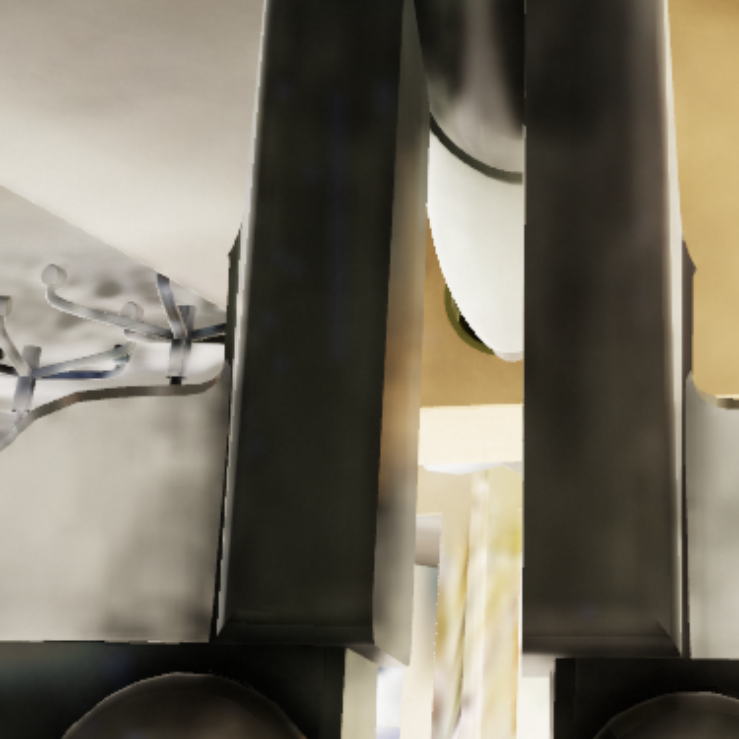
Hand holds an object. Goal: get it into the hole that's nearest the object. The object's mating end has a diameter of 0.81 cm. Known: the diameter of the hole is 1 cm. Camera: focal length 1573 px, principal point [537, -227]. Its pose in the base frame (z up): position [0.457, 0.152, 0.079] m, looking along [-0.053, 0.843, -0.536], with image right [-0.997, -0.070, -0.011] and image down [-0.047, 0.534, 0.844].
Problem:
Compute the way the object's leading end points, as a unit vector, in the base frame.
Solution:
[-0.08, 1.00, 0.05]
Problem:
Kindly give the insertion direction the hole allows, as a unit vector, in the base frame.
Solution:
[-0.08, 1.00, 0.00]
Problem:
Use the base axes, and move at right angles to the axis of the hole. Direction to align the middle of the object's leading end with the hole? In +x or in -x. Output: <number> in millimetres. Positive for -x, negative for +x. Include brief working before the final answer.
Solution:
Move right ≈ -1.1 mm, along [-1.00, -0.08, -0.01]
Move down in the image ≈ -5.6 mm, along [-0.01, 0.00, 1.00]
x: -1.1 × -1.0 + -5.6 × -0.01 = 1.2 mm
Final answer: -1.2
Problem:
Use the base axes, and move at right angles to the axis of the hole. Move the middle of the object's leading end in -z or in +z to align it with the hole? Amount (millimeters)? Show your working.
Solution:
Move right ≈ -1.1 mm, along [-1.00, -0.08, -0.01]
Move down in the image ≈ -5.6 mm, along [-0.01, 0.00, 1.00]
z: -1.1 × -0.01 + -5.6 × 1.0 = -5.6 mm
Final answer: 5.6 mm -z
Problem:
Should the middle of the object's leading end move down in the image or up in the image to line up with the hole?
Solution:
Up
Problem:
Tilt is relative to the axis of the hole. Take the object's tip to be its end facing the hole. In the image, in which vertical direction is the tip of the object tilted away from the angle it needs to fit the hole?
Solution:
Down
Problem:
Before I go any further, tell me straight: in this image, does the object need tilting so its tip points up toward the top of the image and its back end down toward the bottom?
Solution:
Yes
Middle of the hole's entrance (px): [502, 294]
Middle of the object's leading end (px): [512, 340]
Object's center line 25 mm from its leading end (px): [504, 251]
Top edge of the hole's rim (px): [503, 242]
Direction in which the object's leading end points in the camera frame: [0.01, 0.58, 0.82]
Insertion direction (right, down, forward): [0.01, 0.54, 0.84]
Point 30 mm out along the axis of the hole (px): [493, 200]
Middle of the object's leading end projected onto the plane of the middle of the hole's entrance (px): [513, 354]
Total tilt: 3 deg
